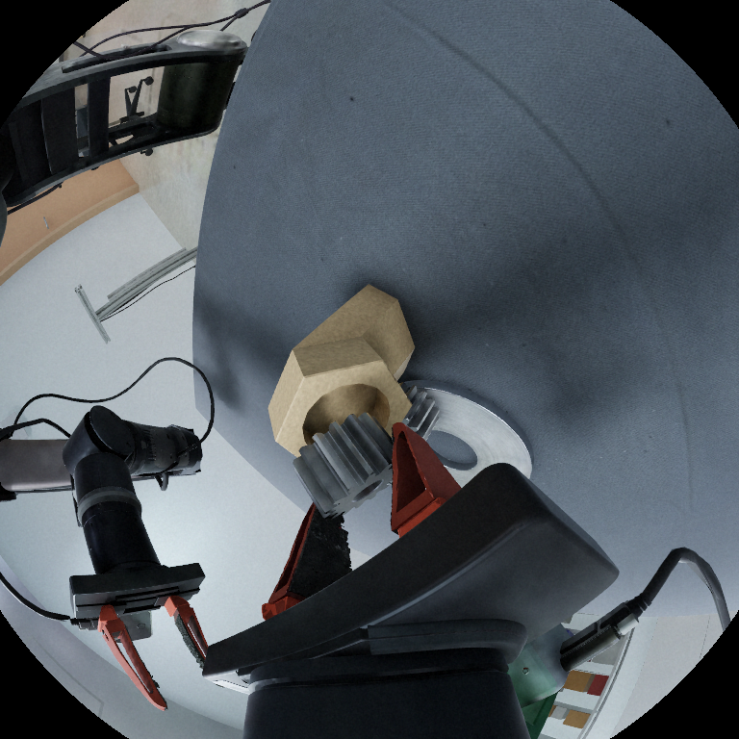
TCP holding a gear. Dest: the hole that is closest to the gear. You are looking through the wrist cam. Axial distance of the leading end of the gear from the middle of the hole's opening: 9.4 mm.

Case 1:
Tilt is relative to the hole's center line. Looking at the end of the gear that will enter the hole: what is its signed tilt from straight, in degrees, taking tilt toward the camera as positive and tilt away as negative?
21°
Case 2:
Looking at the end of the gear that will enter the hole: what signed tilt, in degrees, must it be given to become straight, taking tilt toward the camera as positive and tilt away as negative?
-21°
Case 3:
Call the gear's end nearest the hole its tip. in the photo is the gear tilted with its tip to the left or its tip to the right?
left
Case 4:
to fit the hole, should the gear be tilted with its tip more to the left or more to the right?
right
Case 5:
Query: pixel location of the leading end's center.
[334, 444]
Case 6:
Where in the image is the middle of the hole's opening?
[348, 423]
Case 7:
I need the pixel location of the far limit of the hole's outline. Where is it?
[360, 450]
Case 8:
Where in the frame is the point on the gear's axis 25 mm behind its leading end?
[367, 490]
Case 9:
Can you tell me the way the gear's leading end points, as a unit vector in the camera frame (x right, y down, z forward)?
[-0.57, -0.66, 0.49]
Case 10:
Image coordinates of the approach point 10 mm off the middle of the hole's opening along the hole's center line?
[355, 437]
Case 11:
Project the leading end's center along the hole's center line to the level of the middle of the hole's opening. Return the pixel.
[328, 431]
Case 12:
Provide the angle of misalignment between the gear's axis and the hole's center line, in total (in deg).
23°
